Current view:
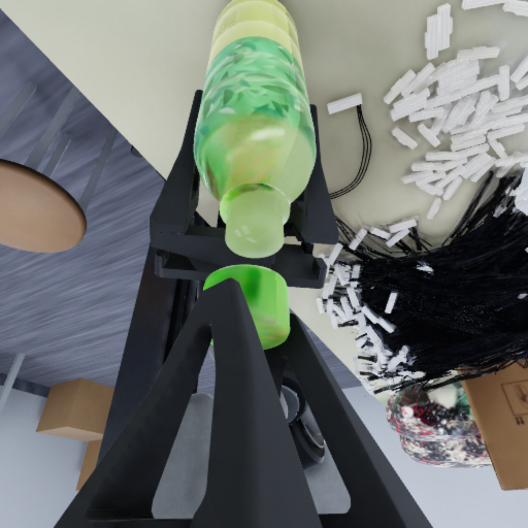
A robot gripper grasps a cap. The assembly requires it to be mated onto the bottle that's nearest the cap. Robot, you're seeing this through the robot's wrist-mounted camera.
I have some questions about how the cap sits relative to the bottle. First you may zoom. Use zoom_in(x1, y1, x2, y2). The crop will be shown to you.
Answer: zoom_in(180, 170, 330, 320)
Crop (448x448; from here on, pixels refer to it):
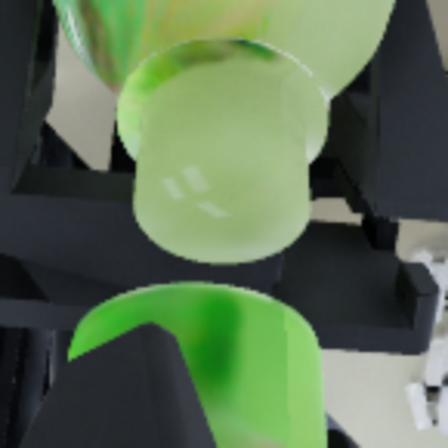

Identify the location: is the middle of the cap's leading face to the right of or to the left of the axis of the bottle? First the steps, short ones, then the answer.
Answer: Leading end at [196, 352], bottle at [222, 210]
Gap along the axis ≈ 24.9 mm
Pushed straight on, it lands at [200, 195]
Its miss has a component of 22.5 px left
Scale that way ≈ 7.37 px/mm
Offset = 22.5 / 7.37 = 3.1 mm
Final answer: left

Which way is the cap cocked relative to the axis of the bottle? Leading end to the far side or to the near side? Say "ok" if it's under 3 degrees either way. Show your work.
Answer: If it were straight, the cap would be seen about 57° from end-on
It's seen about 59° from end-on
Its back end leans 59 - 57 = 2° to the far side, so its leading end points to the near side
Final answer: ok

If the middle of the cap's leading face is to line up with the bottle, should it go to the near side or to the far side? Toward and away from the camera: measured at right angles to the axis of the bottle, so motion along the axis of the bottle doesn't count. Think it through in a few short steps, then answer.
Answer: Leading end at [196, 352], bottle at [222, 210]
Gap along the axis ≈ 24.9 mm
Pushed straight on, it lands at [200, 195]
Its miss has a component of 14.8 px to the near side
Scale that way ≈ 4.81 px/mm
Offset = 14.8 / 4.81 = 3.1 mm
Final answer: far side
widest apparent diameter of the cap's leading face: 250 px
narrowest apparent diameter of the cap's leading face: 129 px
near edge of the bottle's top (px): [224, 148]
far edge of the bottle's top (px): [220, 264]
